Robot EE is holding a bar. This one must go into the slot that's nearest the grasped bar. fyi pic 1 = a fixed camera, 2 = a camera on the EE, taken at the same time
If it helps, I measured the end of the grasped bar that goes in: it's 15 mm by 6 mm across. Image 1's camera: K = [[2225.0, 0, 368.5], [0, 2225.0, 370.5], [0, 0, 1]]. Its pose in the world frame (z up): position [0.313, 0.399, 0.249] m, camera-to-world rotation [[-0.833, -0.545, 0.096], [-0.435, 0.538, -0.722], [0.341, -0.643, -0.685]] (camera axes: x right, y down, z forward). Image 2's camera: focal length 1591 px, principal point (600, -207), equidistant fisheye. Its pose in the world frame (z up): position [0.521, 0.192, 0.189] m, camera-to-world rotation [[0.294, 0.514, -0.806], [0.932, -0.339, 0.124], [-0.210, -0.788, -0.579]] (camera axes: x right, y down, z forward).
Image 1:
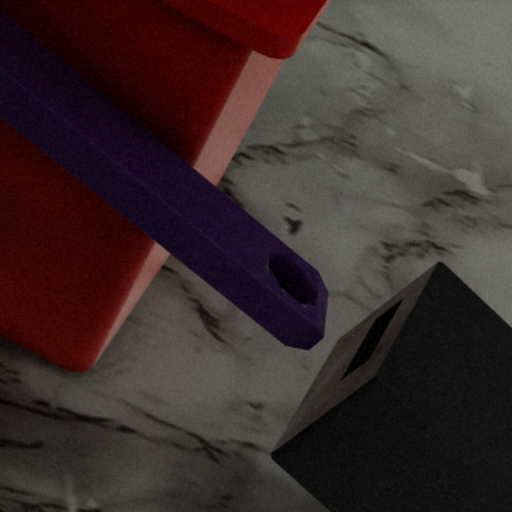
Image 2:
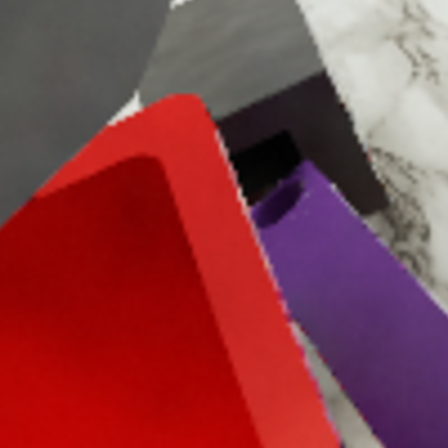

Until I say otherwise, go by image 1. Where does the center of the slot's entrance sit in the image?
(372, 338)
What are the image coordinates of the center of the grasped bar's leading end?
(319, 322)
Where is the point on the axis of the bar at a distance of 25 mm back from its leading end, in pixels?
(194, 220)
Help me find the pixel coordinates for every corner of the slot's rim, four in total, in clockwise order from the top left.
(375, 319), (404, 297), (369, 359), (339, 381)
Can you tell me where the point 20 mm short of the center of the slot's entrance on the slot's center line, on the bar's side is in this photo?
(276, 250)
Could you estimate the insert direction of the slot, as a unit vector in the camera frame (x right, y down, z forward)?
[0.72, 0.66, 0.21]
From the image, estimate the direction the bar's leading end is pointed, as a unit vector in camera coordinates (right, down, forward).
[0.72, 0.59, 0.36]
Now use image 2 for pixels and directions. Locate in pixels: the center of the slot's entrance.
(249, 171)
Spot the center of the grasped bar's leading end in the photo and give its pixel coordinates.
(277, 199)
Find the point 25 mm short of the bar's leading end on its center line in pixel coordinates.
(322, 257)
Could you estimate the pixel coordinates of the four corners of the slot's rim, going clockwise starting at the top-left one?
(191, 173), (287, 129), (307, 168), (211, 212)
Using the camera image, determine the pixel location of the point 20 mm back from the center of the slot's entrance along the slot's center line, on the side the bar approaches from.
(264, 229)
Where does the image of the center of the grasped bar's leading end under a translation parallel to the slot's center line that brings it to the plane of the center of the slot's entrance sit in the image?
(271, 177)
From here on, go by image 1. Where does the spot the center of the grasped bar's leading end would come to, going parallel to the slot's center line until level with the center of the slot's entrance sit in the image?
(356, 356)
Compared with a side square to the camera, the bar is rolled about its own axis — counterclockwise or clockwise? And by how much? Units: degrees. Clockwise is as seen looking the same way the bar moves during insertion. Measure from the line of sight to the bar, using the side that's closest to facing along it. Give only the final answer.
26.8° clockwise
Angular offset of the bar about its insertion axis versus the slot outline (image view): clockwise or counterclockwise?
counterclockwise
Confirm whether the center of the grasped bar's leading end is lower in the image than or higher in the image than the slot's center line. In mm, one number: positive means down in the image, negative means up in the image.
3.6
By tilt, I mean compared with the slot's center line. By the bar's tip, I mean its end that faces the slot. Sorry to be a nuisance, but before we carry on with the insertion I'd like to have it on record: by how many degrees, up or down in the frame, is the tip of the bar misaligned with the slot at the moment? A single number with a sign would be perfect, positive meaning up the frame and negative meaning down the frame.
+3.3°
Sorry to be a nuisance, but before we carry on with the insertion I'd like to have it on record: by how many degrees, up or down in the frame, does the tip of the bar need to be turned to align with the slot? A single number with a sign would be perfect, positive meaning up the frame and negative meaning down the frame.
-3.3°
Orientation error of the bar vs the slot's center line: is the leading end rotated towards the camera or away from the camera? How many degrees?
9.0° away
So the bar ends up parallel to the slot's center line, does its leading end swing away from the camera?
No
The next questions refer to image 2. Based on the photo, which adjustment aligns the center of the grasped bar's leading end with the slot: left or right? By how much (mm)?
2.9 mm left
